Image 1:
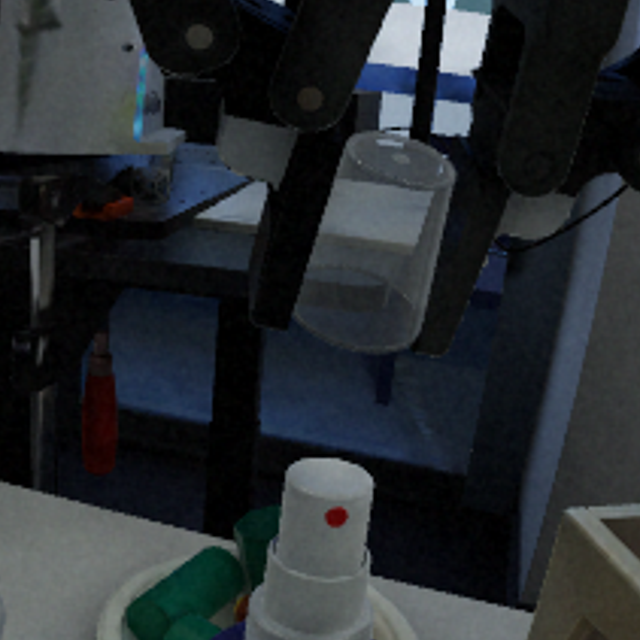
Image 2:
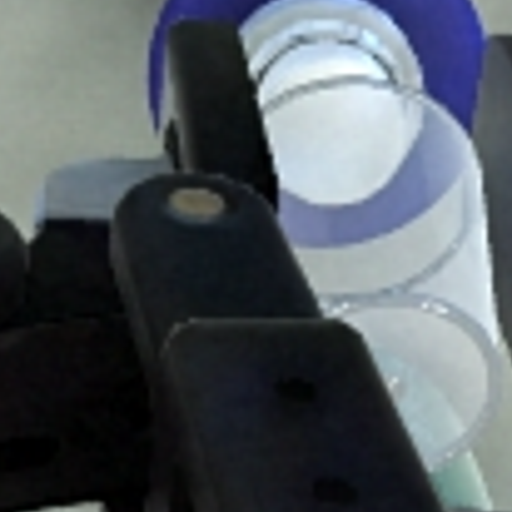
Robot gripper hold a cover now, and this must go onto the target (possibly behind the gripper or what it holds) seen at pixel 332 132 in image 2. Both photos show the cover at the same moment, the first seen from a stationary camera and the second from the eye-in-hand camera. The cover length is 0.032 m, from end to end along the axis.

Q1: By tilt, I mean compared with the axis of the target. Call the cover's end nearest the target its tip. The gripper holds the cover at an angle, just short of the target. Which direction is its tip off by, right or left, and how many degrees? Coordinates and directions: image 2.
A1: Left, 4 degrees

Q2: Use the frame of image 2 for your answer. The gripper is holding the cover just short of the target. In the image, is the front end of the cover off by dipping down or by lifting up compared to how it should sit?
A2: up

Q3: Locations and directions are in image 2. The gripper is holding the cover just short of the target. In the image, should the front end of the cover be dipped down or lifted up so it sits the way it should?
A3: down
